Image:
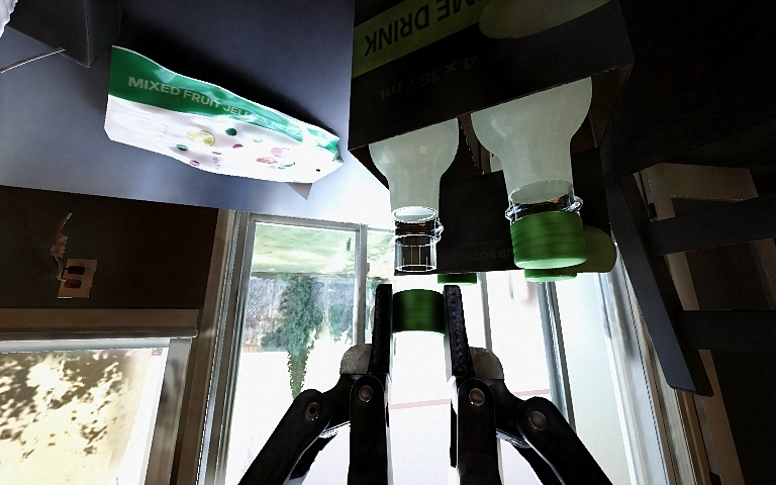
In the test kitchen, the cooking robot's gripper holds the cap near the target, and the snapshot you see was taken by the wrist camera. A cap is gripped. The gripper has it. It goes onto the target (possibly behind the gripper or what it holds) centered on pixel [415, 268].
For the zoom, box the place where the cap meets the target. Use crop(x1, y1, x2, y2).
crop(360, 220, 490, 350)
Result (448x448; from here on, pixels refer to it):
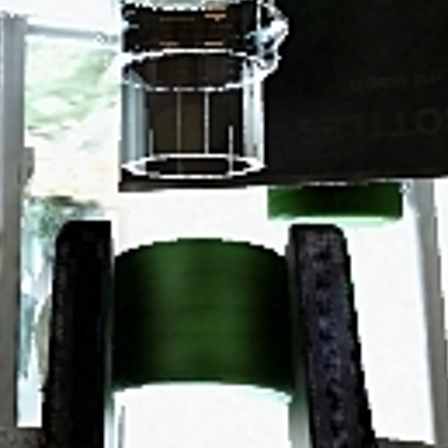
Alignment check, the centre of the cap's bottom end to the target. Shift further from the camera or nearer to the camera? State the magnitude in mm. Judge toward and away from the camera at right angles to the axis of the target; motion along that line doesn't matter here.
Can't tell exactly from this view: somewhere between 2.0 mm nearer and 11.0 mm further. I'd look again from closer, or from another side.
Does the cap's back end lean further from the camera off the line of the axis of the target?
No
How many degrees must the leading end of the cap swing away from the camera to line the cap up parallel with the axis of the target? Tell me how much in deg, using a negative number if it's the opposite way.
-13
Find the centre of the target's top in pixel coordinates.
(193, 167)
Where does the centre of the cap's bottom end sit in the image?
(199, 266)
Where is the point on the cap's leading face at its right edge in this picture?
(293, 265)
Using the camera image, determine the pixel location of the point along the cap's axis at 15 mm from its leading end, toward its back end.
(202, 378)
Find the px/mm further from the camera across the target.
1.2
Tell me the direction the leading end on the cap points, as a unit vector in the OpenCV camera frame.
[0.03, -0.88, 0.47]
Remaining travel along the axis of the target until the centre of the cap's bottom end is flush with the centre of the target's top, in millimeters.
13.6 mm
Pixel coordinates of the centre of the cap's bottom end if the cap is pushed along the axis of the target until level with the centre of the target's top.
(197, 167)
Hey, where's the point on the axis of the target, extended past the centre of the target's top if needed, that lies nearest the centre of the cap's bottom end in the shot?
(195, 265)
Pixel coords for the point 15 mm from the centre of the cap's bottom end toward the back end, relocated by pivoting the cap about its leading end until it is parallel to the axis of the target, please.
(202, 380)
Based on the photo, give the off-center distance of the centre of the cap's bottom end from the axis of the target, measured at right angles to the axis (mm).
0.7 mm
